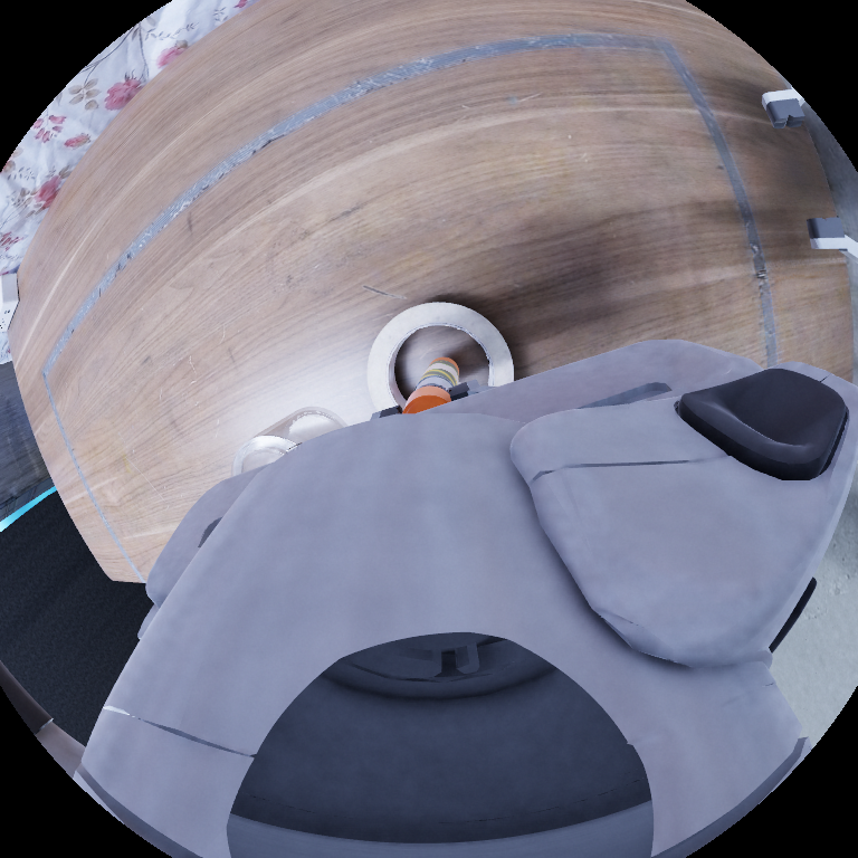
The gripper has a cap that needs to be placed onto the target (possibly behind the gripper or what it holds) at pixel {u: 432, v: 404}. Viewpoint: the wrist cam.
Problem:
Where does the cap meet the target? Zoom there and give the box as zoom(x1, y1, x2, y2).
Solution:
zoom(370, 340, 490, 460)
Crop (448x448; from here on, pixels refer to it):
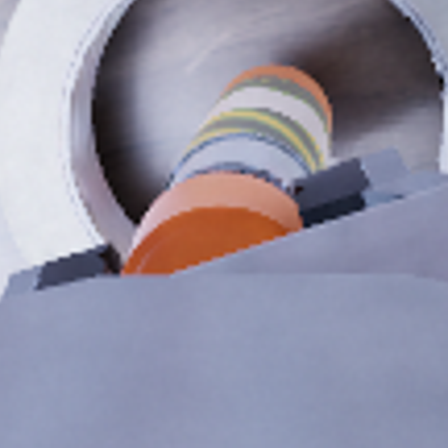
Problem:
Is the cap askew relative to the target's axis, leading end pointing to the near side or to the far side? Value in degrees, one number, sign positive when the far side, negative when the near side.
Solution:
4.2
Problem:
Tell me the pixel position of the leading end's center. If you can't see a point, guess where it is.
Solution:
[224, 263]
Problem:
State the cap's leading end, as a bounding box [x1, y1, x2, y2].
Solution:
[131, 171, 317, 352]
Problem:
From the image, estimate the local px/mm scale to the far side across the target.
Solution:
6.4
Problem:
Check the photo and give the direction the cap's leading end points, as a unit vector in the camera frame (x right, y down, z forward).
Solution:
[0.03, -0.30, 0.95]
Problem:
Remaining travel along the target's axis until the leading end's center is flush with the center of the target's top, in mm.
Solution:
10 mm
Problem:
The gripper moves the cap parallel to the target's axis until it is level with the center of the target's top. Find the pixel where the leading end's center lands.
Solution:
[231, 243]
